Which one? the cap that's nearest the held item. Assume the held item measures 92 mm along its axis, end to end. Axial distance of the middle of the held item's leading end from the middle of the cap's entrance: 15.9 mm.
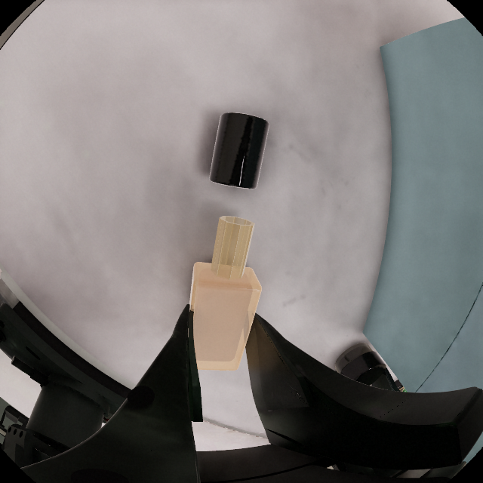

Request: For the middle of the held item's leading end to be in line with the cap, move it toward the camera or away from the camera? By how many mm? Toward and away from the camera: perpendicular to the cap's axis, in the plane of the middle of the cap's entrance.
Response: Hard to tell from this view: somewhere between 4.0 mm toward and 14.0 mm away. I'd look again from closer, or from another side.

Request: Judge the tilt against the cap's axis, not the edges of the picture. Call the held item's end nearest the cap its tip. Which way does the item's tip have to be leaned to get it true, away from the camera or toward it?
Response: Toward

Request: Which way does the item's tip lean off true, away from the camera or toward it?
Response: Away
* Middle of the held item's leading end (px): [237, 220]
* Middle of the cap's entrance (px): [232, 184]
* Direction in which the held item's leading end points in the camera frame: [0.19, -0.93, -0.30]
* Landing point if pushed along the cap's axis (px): [243, 186]
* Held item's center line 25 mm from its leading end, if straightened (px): [228, 268]
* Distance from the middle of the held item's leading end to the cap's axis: 4.9 mm
